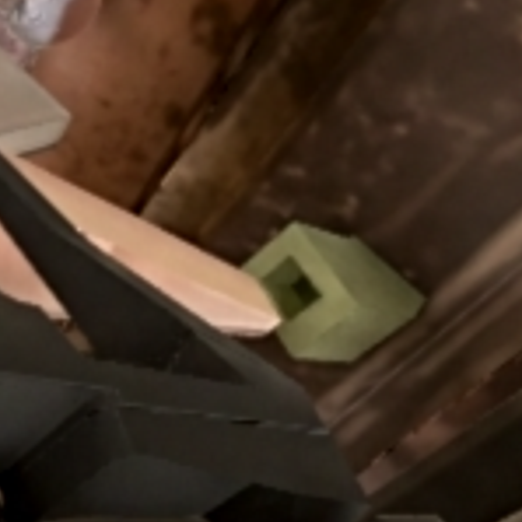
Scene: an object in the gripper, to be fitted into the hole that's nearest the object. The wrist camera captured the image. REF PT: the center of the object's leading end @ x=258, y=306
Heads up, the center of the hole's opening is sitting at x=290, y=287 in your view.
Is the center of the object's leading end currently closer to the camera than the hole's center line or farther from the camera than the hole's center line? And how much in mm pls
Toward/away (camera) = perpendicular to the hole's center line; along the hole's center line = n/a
Farther, 0.4 mm
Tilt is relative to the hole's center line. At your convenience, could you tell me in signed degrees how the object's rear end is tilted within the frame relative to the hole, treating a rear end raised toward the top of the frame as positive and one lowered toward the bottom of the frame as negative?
+3°
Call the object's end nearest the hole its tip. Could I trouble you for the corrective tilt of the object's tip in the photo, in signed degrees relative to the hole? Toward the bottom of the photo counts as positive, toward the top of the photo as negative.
-3°
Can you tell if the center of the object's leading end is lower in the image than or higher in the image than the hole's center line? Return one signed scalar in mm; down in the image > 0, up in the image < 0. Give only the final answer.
+7.8
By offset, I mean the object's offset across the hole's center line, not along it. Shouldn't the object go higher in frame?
Yes
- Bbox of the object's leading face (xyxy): [235, 277, 282, 336]
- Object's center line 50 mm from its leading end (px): x=154, y=279
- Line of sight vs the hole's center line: 29 degrees
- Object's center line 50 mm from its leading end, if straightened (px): x=160, y=291
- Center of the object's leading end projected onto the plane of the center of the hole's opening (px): x=285, y=310
